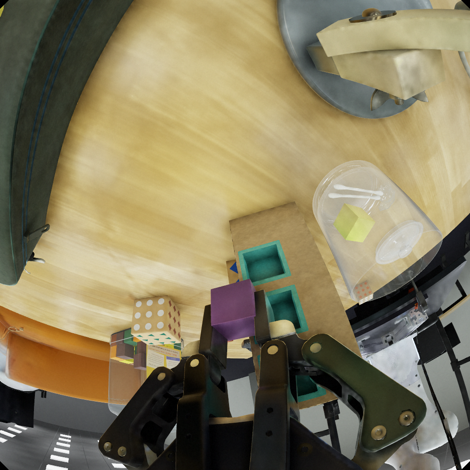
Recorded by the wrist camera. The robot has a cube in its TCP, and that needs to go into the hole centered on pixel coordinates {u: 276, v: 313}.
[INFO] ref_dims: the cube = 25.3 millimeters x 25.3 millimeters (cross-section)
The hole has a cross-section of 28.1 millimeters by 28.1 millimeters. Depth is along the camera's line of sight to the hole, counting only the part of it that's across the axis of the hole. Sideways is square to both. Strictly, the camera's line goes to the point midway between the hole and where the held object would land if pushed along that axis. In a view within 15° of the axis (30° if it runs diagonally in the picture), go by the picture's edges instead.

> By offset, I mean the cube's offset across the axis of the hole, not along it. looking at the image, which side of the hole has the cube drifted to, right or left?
left
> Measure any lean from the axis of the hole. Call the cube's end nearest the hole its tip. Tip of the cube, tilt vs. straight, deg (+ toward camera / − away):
7°
